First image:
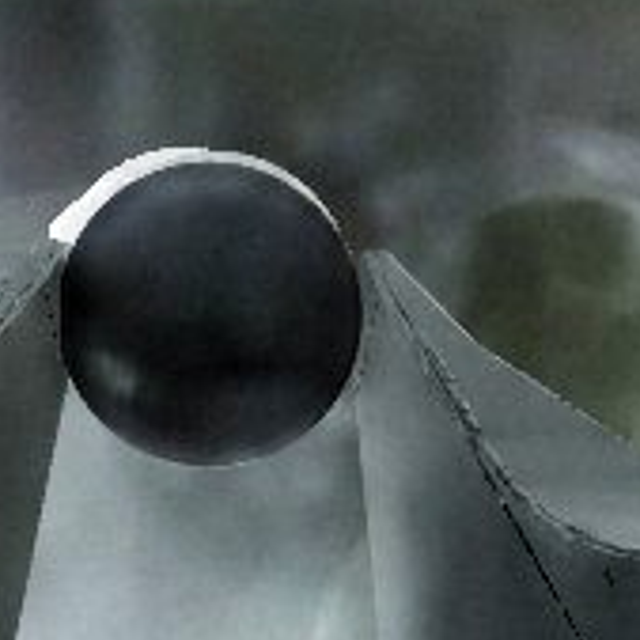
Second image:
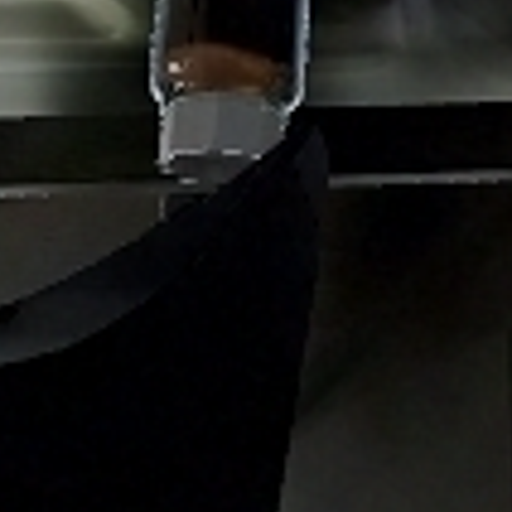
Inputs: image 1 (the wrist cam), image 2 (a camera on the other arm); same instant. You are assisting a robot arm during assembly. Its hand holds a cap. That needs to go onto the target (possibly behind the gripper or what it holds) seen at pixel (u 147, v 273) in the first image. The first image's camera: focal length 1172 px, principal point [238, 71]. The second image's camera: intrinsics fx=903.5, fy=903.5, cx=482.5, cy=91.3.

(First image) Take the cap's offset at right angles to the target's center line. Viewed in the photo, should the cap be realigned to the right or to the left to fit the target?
Left
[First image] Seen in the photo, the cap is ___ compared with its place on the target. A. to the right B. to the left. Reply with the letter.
A
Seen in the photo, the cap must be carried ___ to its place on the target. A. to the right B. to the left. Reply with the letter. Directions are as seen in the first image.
B
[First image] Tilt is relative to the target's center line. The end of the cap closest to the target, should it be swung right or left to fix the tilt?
It should be swung right.
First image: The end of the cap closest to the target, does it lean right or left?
It leans left.
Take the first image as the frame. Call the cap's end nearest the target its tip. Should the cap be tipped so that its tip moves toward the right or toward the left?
Its tip should move toward the right.
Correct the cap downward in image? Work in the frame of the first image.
No
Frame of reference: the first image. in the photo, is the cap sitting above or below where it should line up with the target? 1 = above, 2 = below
2
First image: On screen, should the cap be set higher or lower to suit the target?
higher
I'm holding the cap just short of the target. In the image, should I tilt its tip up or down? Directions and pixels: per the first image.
Down
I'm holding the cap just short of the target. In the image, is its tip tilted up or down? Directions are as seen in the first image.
Up
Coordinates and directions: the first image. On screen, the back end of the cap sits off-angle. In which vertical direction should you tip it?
Up
